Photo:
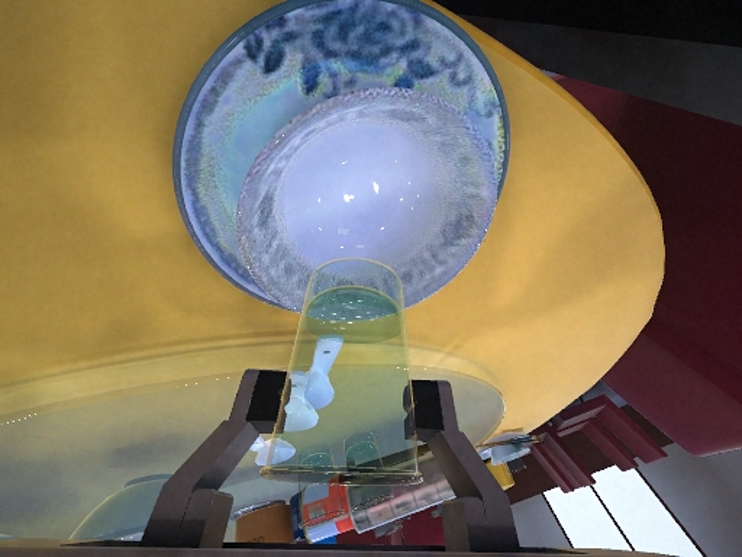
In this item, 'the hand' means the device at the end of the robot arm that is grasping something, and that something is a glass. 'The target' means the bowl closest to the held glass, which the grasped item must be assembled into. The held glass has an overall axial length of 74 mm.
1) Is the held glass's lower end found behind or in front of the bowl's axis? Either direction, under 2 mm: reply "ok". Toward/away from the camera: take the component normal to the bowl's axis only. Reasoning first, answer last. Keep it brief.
Leading end at [356, 281], bowl at [378, 240]
Gap along the axis ≈ 7.1 mm
Pushed straight in, it lands at [353, 271]
Its miss has a component of 19.5 px away from the viewer
Scale that way ≈ 1.62 px/mm
Offset = 19.5 / 1.62 = 12.0 mm
Answer: Behind
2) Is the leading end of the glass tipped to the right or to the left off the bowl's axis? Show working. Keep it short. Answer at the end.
Leading end at [356, 281]
50 mm back along its center line: [348, 399]
If it were straight, that would be at [389, 385]
The difference has a component of 47.6 px to the left
At about 2.86 px/mm, that's 47.6 / 2.86 = 16.6 mm
Its tail end leans asin(16.6 / 50) = 19° that way, so its leading end points to the right
Answer: Right
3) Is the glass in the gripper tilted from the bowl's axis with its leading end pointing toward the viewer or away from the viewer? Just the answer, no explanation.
Toward
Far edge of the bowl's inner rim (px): [400, 309]
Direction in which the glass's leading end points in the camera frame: [0.03, -0.85, 0.53]
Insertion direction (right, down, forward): [-0.26, -0.69, 0.68]
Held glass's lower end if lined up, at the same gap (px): [383, 250]
